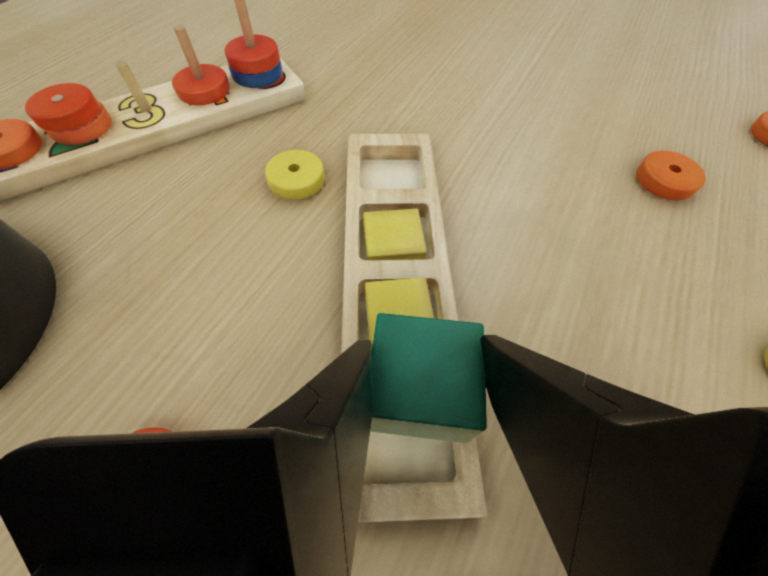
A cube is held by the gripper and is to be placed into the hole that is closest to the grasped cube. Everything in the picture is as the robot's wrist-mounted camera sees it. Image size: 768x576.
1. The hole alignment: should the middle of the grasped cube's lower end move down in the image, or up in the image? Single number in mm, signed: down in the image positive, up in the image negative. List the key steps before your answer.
Leading end at (420,389), hole at (406,427)
Gap along the axis ≈ 25.4 mm
Pushed straight in, it lands at (414,406)
Its miss has a component of 21.2 px up in the image
Scale that way ≈ 2.58 px/mm
Offset = 21.2 / 2.58 = 8.2 mm
Answer: 8.2
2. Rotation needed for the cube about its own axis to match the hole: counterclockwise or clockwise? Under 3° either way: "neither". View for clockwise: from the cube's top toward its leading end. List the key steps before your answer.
Across its leading end, its midline runs from (372,383) to (469,394)
Matched to the hole, that would run from (372,390) to (468,387)
So it's rolled about 8° clockwise
Answer: Counterclockwise
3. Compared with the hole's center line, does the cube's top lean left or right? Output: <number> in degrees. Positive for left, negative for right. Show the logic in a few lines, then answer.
Leading end at (420,389)
20 mm back along its center line: (426,370)
If it were straight, that would be at (427,371)
The difference has a component of 1.3 px left
At about 3.31 px/mm, that's 1.3 / 3.31 = 0.4 mm
Its top leans asin(0.4 / 20) = 1° that way, so its leading end points right
Answer: 1
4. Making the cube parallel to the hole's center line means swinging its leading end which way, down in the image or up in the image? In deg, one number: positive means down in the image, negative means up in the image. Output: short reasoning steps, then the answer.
Leading end at (420,389)
20 mm back along its center line: (426,370)
If it were straight, that would be at (427,371)
The difference has a component of 0.3 px up in the image
At about 3.25 px/mm, that's 0.3 / 3.25 = 0.1 mm
Its top leans asin(0.1 / 20) = 0° that way
Answer: 0
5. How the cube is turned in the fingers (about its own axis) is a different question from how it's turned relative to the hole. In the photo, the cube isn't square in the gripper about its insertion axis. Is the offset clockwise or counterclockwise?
Clockwise
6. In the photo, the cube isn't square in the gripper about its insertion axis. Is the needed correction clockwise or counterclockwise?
Counterclockwise
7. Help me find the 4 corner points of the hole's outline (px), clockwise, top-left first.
(356,379), (450,377), (463,481), (356,485)
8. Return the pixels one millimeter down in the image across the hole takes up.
2.7
